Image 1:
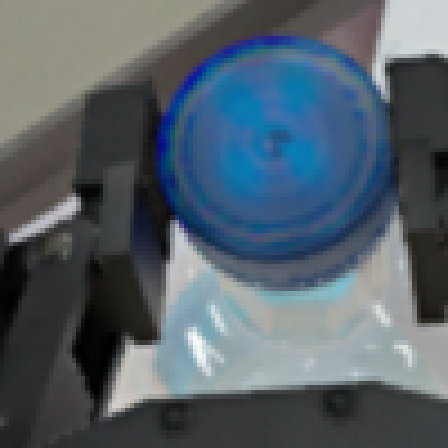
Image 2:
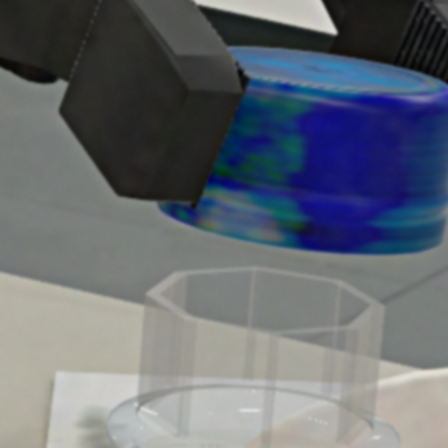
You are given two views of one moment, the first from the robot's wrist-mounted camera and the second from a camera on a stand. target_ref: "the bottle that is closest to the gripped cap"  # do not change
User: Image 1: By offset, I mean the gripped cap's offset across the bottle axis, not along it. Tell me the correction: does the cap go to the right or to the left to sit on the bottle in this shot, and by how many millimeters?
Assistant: To the right, 1.2 millimeters
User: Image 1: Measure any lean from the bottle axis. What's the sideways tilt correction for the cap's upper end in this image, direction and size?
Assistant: Right, 5°
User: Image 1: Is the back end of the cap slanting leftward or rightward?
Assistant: It slants leftward.
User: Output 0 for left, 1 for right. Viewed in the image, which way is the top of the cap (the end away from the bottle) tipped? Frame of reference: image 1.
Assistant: 0
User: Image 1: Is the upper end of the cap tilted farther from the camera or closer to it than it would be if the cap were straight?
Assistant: closer
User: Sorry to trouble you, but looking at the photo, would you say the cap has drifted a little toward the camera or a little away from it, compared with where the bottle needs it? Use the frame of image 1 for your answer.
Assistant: away
